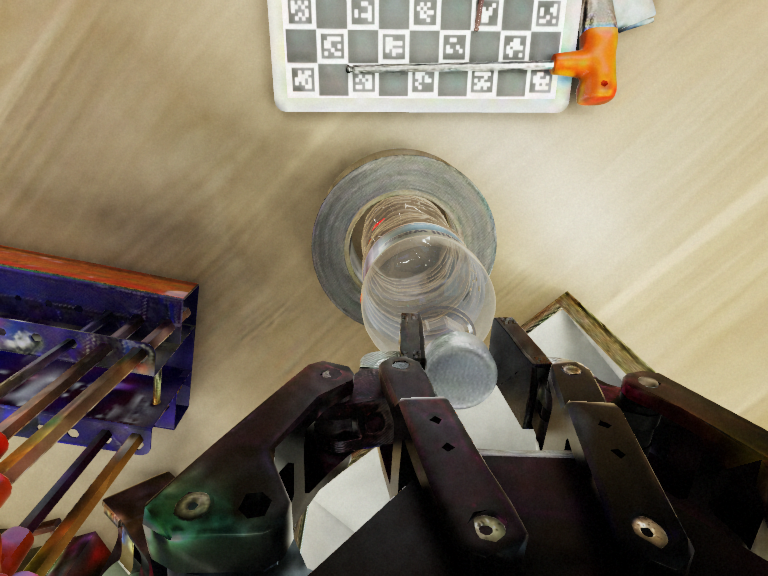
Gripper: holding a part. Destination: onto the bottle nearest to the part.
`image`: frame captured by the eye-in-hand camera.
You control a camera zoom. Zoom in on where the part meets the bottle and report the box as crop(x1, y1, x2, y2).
crop(370, 300, 510, 440)
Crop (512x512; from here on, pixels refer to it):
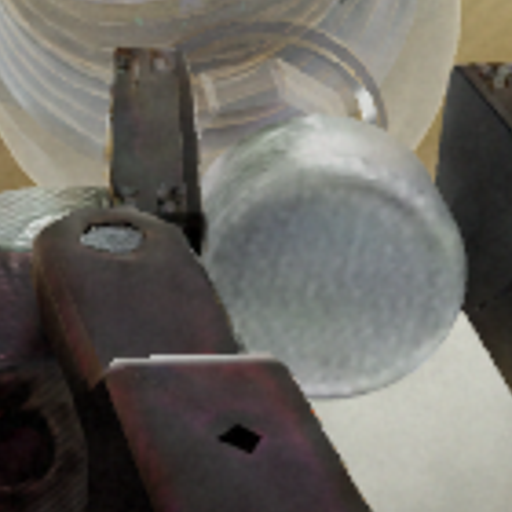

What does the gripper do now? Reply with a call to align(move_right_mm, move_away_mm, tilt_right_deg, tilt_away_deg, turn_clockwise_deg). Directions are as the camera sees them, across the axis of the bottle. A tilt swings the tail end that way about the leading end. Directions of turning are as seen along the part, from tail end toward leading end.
align(-3.2, -1.5, 0, -1, 0)
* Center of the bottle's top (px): (262, 180)
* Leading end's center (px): (313, 233)
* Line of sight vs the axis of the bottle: 29°
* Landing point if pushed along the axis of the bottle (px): (296, 183)
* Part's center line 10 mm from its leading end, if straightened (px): (331, 287)
